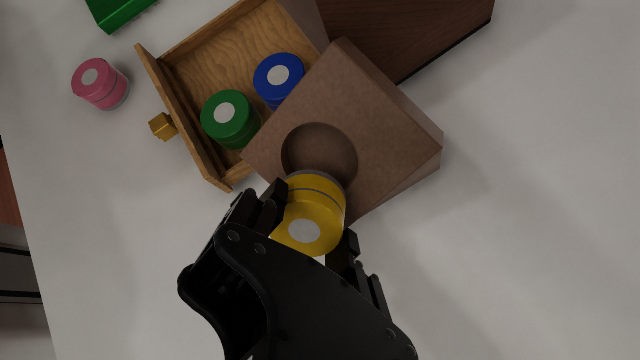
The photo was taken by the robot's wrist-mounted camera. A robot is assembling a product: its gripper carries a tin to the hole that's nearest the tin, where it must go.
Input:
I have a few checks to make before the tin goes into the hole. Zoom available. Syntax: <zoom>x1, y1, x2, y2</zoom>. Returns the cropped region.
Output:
<zoom>210, 110, 440, 340</zoom>
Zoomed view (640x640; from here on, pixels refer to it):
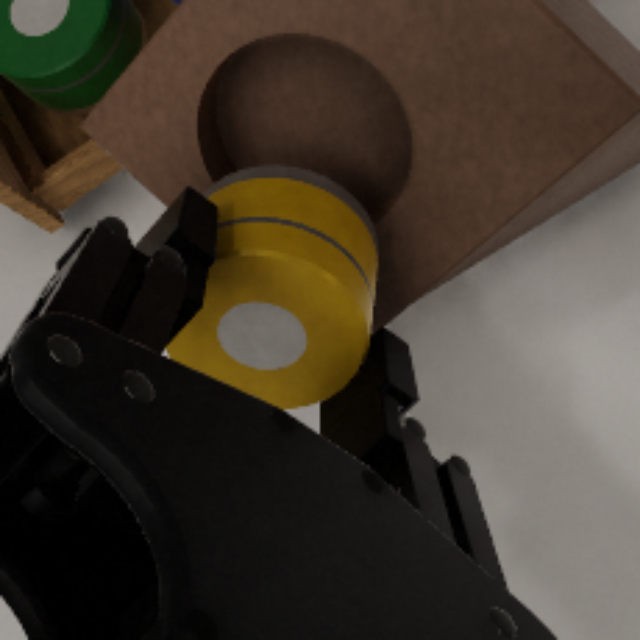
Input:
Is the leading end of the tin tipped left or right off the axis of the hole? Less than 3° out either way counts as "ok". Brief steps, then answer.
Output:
Leading end at x=282, y=244
20 mm back along its center line: x=267, y=310
If it were straight, that would be at x=250, y=294
The difference has a component of 16.3 px right
At about 5.29 px/mm, that's 16.3 / 5.29 = 3.1 mm
Its tail end leans asin(3.1 / 20) = 9° that way, so its leading end points left
So: Left
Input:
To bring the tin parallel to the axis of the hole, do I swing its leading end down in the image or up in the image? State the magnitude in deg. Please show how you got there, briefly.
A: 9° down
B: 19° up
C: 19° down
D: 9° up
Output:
Leading end at x=282, y=244
20 mm back along its center line: x=267, y=310
If it were straight, that would be at x=250, y=294
The difference has a component of 15.6 px down in the image
At about 4.73 px/mm, that's 15.6 / 4.73 = 3.3 mm
Its tail end leans asin(3.3 / 20) = 9° that way, so its leading end points up in the image
So: A
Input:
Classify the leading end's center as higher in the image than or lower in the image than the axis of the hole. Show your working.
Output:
Leading end at x=282, y=244, hole at x=302, y=141
Gap along the axis ≈ 8.3 mm
Pushed straight in, it lands at x=294, y=225
Its miss has a component of 84.7 px down in the image
Scale that way ≈ 4.55 px/mm
Offset = 84.7 / 4.55 = 18.6 mm
So: Lower
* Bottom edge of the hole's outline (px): x=302, y=240
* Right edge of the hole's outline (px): x=412, y=153
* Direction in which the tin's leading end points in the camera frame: [0.12, -0.57, 0.81]
